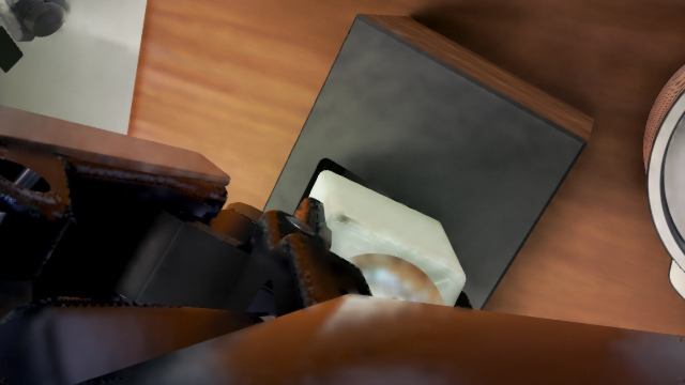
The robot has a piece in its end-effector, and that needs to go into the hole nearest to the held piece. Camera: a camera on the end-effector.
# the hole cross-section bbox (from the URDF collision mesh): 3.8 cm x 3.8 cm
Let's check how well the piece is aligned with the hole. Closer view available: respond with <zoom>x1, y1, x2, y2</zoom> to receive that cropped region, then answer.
<zoom>160, 5, 540, 385</zoom>
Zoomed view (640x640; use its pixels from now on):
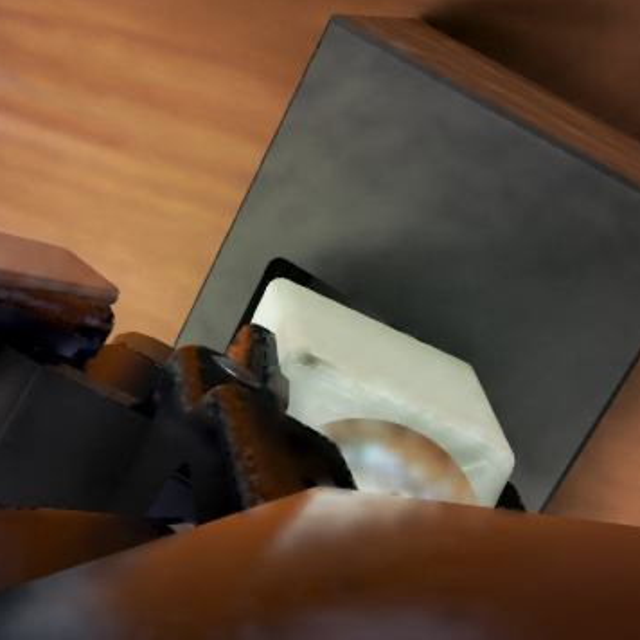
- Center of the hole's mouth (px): (321, 407)
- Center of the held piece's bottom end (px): (328, 422)
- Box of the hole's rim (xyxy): [180, 251, 474, 559]
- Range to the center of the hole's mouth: 21.5 cm
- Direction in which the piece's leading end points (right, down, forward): [-0.04, -0.11, 0.99]
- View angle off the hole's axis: 24°
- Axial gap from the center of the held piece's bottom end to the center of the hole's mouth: 9.7 mm
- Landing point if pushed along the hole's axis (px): (347, 406)
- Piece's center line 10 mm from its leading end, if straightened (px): (307, 440)
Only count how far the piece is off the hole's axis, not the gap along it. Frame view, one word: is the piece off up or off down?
up
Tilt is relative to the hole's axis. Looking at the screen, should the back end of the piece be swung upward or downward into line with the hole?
downward
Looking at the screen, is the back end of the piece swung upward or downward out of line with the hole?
upward
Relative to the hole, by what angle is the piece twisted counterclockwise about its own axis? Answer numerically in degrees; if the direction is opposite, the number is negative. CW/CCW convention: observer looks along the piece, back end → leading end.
3
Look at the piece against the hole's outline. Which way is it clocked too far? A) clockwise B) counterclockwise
B
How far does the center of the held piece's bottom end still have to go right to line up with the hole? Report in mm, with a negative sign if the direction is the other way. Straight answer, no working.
-4.5
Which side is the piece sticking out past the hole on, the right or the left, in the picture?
right
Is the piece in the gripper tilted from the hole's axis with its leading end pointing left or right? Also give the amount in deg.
21° left
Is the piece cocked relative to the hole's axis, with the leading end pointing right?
No
